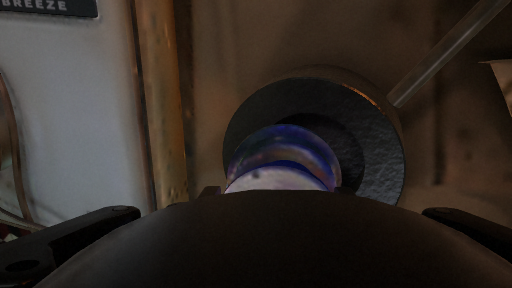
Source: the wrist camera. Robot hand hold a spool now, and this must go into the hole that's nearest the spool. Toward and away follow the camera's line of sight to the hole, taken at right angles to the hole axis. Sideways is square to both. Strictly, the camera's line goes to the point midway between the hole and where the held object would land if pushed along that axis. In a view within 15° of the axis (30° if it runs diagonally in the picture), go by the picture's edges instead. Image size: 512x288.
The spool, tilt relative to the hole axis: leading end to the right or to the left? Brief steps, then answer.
Leading end at (281, 182)
10 mm back along its center line: (281, 190)
If it were straight, that would be at (276, 192)
The difference has a component of 3.7 px to the right
At about 2.18 px/mm, that's 3.7 / 2.18 = 1.7 mm
Its back end leans asin(1.7 / 10) = 10° that way, so its leading end points to the left
Final answer: left
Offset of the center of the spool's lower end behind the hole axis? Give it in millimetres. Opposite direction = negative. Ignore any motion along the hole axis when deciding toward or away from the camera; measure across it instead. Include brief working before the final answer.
Leading end at (281, 182), hole at (307, 168)
Gap along the axis ≈ 18.2 mm
Pushed straight in, it lands at (289, 167)
Its miss has a component of 6.8 px away from the viewer
Scale that way ≈ 1.7 px/mm
Offset = 6.8 / 1.7 = 4.0 mm
Final answer: 4.0
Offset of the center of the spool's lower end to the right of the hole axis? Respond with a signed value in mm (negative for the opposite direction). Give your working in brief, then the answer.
Leading end at (281, 182), hole at (307, 168)
Gap along the axis ≈ 18.2 mm
Pushed straight in, it lands at (289, 167)
Its miss has a component of 16.2 px to the left
Scale that way ≈ 1.93 px/mm
Offset = 16.2 / 1.93 = 8.4 mm
Final answer: -8.4
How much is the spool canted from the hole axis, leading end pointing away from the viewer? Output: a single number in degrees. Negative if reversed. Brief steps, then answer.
Leading end at (281, 182)
10 mm back along its center line: (281, 190)
If it were straight, that would be at (276, 192)
The difference has a component of 3.4 px toward the viewer
At about 1.86 px/mm, that's 3.4 / 1.86 = 1.8 mm
Its back end leans asin(1.8 / 10) = 10° that way, so its leading end points away from the viewer
Final answer: 10
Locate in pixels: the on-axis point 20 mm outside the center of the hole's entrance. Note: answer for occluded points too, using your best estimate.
(299, 185)
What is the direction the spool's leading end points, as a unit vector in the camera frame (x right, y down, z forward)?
[0.07, -0.26, 0.96]
